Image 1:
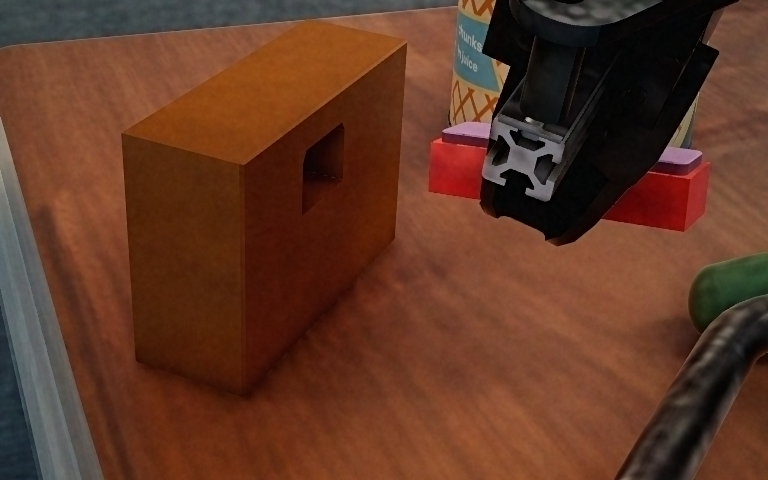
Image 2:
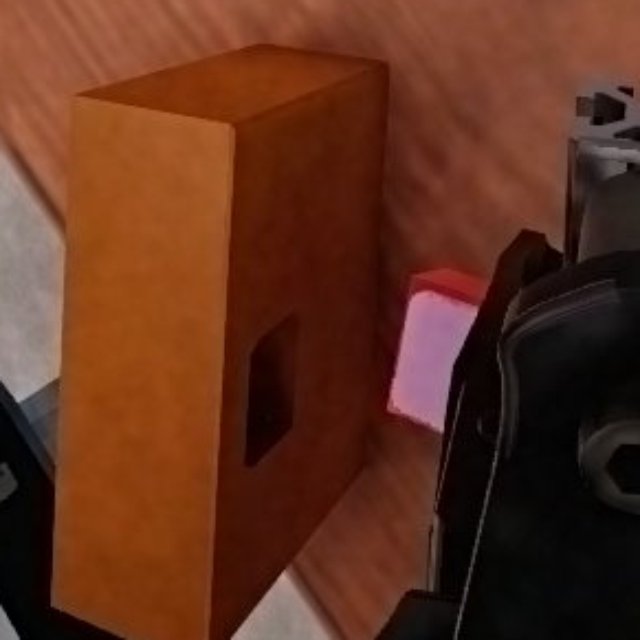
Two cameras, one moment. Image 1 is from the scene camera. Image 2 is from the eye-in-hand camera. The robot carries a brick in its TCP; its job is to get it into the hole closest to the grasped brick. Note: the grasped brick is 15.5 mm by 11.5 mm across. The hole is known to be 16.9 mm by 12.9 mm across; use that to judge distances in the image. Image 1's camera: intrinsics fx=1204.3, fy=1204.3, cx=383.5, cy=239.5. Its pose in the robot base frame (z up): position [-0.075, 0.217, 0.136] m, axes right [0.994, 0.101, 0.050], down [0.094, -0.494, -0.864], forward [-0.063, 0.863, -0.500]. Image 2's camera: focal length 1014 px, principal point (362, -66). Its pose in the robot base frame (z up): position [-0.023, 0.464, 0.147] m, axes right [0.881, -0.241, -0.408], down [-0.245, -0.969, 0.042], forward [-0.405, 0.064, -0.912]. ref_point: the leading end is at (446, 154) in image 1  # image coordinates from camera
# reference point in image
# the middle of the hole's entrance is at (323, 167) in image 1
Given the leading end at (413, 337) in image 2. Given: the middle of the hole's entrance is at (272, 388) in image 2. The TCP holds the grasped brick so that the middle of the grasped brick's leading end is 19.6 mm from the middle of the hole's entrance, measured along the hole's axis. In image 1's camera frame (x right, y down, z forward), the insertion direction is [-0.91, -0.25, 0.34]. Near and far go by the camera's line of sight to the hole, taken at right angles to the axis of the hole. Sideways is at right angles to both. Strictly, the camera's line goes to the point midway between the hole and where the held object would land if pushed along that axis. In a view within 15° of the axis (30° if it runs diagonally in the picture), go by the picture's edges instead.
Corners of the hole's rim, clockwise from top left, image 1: (303, 153), (345, 119), (342, 180), (301, 216)
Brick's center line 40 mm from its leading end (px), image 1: (654, 184)
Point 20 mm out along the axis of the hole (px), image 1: (421, 192)
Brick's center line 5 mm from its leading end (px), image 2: (450, 351)
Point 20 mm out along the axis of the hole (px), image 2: (416, 431)
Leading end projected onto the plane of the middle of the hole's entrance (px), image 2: (269, 299)
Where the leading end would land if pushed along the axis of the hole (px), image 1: (353, 132)
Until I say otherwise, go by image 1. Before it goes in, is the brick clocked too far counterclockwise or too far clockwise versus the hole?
clockwise
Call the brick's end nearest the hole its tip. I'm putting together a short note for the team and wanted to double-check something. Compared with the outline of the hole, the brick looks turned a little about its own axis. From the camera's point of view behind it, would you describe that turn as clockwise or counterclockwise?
Clockwise
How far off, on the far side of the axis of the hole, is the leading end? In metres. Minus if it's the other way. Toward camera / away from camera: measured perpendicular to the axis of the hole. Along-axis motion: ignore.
0.010
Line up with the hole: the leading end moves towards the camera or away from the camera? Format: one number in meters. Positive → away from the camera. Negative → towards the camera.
-0.010
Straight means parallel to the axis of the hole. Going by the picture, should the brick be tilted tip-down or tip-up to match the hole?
tip-up
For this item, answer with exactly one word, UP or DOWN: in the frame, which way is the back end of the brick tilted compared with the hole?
UP
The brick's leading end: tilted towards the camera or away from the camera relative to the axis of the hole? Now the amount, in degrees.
Away, 5 deg
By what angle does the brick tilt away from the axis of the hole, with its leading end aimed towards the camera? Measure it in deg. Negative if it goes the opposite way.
-5
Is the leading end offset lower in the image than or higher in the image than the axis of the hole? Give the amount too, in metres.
Higher, 0.008 m
